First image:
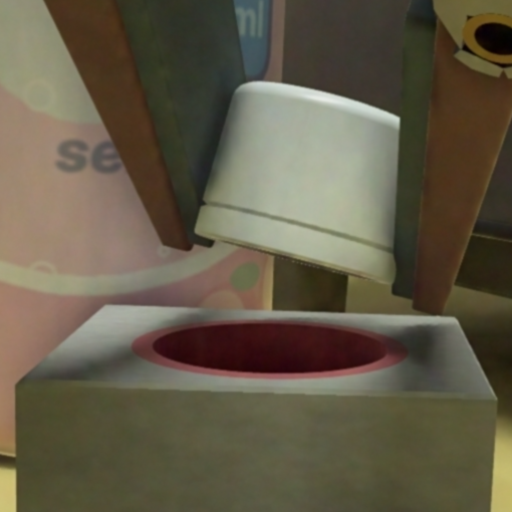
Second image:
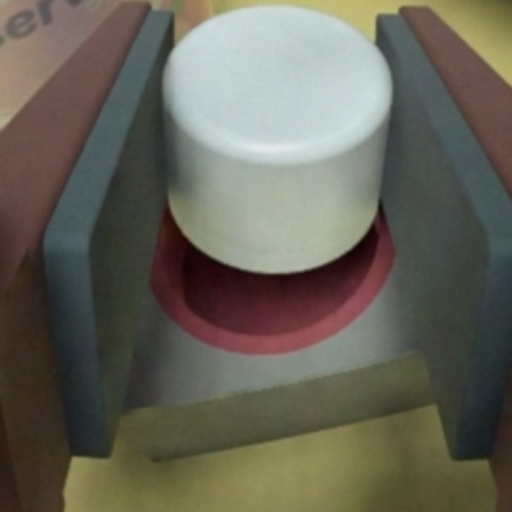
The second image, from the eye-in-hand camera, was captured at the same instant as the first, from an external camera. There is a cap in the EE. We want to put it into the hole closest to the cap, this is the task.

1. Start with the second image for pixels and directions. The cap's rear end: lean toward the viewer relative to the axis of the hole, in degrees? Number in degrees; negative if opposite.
-8.0

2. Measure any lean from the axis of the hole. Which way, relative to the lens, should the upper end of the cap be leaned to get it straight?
Toward the lens

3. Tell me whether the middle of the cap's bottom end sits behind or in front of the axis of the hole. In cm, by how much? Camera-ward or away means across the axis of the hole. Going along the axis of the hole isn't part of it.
In front, 0.08 cm

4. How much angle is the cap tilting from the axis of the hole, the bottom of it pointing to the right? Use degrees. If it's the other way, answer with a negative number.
-13.6

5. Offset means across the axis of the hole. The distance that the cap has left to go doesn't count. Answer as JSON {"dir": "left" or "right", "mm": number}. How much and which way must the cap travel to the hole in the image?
{"dir": "left", "mm": 2.5}

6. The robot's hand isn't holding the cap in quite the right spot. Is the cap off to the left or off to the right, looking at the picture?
It's off to the right.

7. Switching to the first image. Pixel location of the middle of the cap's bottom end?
(294, 259)

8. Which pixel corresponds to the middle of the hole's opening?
(271, 346)

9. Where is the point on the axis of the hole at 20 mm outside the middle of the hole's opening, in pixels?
(275, 193)

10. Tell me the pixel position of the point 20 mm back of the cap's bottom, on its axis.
(332, 110)

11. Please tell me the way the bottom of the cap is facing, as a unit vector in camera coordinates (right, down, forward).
[-0.25, 0.97, -0.02]

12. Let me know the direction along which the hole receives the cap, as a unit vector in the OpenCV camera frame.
[-0.04, 0.99, 0.16]

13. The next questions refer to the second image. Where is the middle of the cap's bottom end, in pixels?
(273, 188)

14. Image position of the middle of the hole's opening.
(267, 230)

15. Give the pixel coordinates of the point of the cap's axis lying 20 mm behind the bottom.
(278, 68)

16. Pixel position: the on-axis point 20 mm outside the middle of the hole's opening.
(239, 156)

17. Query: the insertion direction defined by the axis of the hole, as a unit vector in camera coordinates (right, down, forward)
[0.19, 0.56, 0.81]

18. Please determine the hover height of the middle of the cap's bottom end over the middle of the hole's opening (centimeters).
1.16 cm

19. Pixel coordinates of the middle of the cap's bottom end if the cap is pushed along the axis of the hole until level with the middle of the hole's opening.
(287, 229)

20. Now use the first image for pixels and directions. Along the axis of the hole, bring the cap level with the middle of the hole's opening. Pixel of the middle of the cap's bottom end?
(291, 347)

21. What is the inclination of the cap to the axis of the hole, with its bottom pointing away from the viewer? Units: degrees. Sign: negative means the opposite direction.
-9.1
